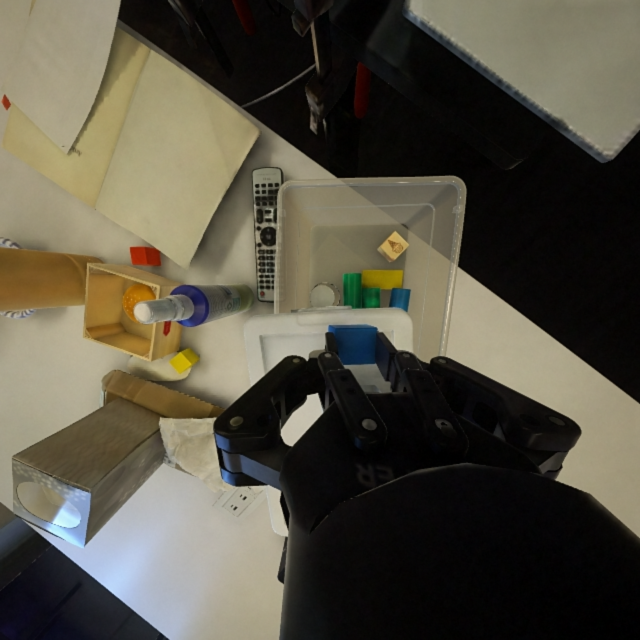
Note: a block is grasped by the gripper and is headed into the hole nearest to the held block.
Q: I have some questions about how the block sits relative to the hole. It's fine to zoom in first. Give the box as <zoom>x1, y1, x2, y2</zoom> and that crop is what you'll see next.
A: <zoom>310, 310, 420, 420</zoom>
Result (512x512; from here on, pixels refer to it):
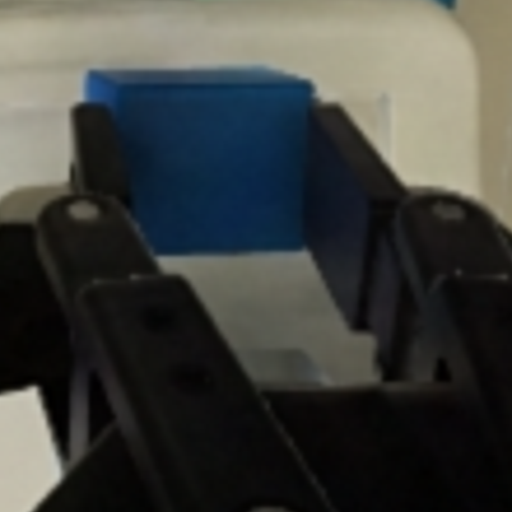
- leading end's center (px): (190,240)
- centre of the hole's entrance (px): (223,374)
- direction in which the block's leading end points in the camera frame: [-0.02, 0.99, 0.14]
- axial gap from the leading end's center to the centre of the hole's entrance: 21.9 mm
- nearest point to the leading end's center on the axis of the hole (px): (229,254)
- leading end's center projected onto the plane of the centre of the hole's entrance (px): (185,356)
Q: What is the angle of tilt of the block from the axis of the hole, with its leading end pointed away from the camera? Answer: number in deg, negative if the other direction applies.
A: -2
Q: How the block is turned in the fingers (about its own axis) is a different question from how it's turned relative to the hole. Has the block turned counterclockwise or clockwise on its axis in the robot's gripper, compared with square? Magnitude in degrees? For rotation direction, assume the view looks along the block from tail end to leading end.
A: 7° counterclockwise
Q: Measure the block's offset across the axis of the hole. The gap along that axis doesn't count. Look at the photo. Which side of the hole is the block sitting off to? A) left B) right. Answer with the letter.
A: A
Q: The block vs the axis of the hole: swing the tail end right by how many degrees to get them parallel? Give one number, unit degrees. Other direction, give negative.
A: 0
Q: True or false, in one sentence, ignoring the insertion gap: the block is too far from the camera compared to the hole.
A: True, it is too far from the camera.
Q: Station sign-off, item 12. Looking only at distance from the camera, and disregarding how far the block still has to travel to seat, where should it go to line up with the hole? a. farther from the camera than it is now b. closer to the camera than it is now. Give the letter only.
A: b
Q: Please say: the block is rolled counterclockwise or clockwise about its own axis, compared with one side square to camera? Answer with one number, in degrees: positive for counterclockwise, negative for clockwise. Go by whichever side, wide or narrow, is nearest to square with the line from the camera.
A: 18
